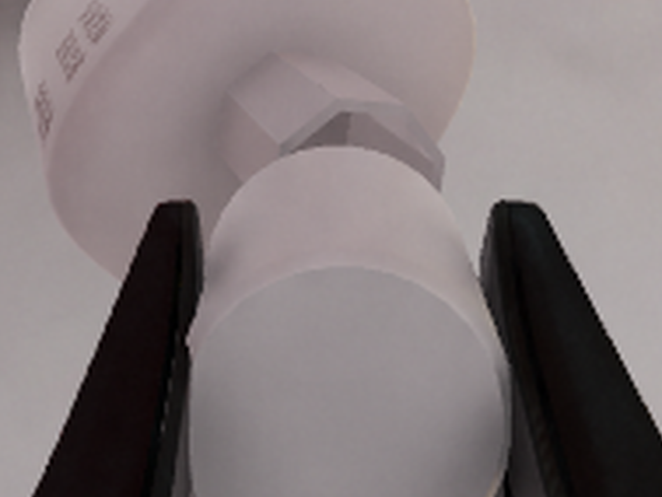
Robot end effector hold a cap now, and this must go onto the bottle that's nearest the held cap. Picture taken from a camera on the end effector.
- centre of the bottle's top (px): (359, 187)
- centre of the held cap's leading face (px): (337, 274)
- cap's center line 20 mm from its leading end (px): (339, 345)
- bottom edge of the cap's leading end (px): (337, 402)
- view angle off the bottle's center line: 23°
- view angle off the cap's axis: 17°
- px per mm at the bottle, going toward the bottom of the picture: 8.8
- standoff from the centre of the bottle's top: 13.3 mm
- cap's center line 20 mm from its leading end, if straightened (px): (402, 353)

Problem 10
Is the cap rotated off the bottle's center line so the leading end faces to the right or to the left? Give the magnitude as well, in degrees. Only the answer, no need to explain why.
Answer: 15° right

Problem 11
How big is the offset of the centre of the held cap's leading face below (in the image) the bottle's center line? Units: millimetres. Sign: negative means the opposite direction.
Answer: 4.7

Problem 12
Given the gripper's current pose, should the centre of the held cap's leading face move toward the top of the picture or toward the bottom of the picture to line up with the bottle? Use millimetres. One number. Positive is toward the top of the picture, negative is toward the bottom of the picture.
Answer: 4.7

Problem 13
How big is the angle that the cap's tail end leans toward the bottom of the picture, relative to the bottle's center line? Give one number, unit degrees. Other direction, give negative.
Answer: -3
